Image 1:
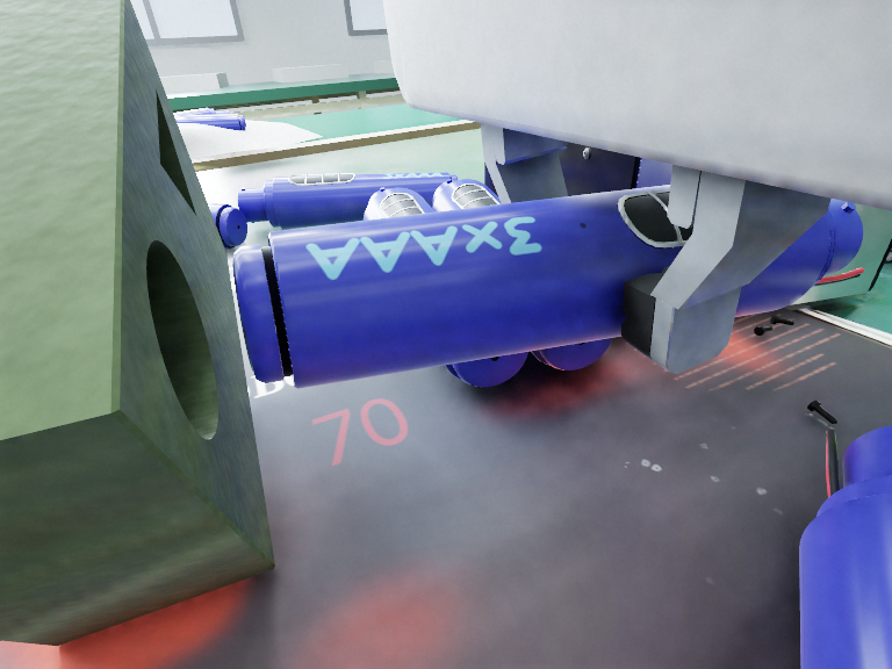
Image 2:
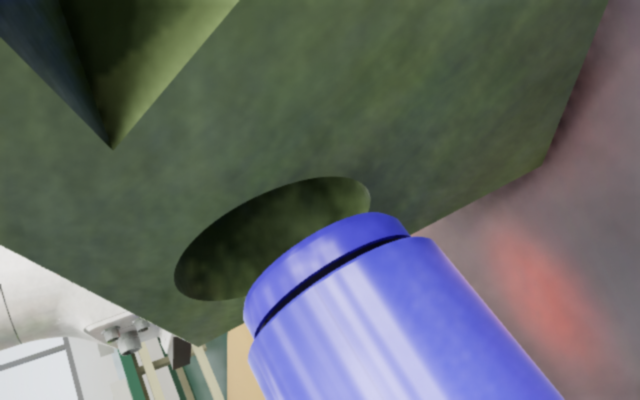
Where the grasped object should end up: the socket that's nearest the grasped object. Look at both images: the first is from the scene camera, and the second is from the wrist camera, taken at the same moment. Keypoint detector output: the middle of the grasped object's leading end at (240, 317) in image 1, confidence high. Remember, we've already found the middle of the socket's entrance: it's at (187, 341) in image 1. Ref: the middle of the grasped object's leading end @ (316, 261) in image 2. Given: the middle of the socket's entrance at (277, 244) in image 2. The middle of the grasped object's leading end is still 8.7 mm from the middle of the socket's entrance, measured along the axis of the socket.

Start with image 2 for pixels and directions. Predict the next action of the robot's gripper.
Tilt the grasped object's rear end 5° to the left, pivoting on its leading end. Move the grasped object 4 mm to the left and 7 mm away from the viewer. Then slide it straight in.
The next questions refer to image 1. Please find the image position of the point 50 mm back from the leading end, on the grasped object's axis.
(469, 285)
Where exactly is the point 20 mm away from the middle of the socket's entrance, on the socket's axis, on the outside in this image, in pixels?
(301, 316)
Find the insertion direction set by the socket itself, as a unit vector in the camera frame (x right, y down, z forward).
[-0.93, 0.23, -0.28]
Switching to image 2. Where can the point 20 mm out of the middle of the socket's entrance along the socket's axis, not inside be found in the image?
(329, 350)
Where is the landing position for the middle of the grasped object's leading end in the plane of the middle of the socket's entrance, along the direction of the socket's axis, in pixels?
(293, 216)
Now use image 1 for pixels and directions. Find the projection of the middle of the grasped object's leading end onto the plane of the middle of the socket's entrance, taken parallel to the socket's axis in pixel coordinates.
(193, 327)
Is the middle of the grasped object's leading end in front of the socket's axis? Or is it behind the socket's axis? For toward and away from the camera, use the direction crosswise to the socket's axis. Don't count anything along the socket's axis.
Behind
